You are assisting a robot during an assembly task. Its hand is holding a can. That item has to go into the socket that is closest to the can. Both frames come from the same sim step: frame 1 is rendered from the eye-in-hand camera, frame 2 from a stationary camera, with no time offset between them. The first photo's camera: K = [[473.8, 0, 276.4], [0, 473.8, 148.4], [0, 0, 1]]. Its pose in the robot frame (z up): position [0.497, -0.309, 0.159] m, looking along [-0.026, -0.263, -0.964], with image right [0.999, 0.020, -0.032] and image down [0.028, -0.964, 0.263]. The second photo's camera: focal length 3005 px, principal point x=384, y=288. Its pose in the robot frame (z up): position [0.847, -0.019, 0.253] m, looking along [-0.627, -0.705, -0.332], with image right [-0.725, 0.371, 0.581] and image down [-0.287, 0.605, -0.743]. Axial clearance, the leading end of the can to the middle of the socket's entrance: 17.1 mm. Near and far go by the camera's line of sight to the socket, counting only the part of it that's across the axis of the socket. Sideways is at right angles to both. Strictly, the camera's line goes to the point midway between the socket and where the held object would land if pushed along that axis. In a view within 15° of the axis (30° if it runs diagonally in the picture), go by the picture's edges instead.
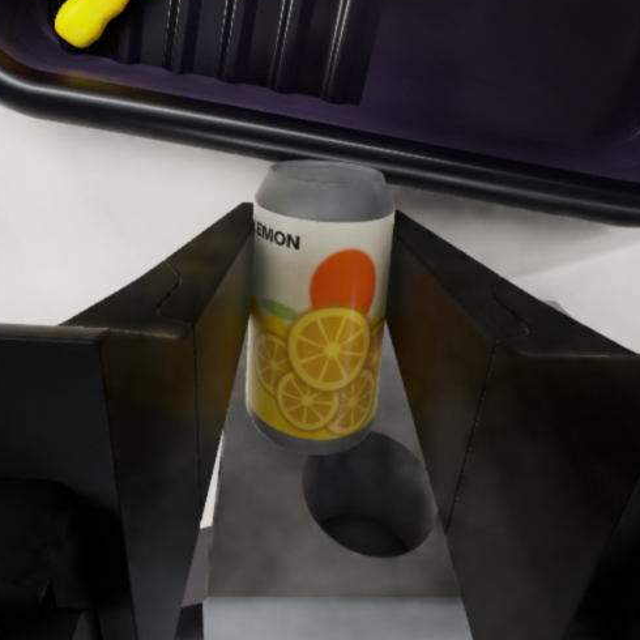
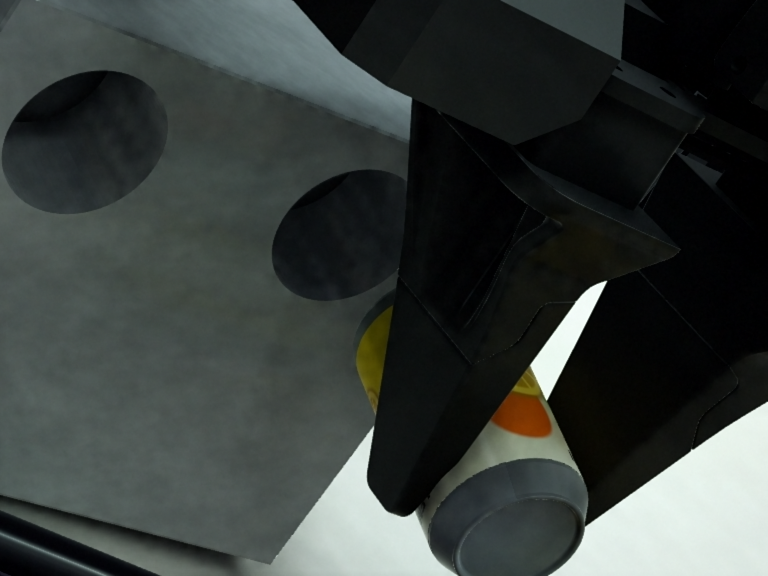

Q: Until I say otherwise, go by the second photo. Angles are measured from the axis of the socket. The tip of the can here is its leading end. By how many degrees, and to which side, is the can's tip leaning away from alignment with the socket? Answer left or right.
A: 6 degrees, right
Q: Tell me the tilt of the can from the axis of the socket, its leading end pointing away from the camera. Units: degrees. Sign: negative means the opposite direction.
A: -2
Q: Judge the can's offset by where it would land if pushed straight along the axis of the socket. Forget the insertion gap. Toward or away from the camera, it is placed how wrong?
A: Too far away from the camera
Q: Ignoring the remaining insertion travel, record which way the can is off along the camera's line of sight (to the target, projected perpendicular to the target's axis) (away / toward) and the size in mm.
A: Away, 13 mm
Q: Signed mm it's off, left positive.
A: -3 mm
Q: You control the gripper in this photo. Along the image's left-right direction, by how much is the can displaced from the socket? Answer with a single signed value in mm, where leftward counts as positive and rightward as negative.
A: -3 mm
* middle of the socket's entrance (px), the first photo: x=367, y=484
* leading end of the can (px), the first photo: x=310, y=406
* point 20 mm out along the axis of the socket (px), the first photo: x=374, y=410
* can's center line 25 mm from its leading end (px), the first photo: x=316, y=299
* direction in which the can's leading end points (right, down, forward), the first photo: [-0.05, 0.99, 0.15]
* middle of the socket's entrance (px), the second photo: x=347, y=236
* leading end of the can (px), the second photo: x=425, y=328
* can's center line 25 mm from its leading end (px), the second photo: x=468, y=427
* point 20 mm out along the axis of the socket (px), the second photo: x=389, y=303
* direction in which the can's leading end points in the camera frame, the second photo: [-0.28, -0.68, 0.68]
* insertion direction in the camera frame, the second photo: [-0.37, -0.60, 0.71]
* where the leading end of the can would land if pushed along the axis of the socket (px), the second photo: x=390, y=271
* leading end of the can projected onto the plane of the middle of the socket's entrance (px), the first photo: x=307, y=468
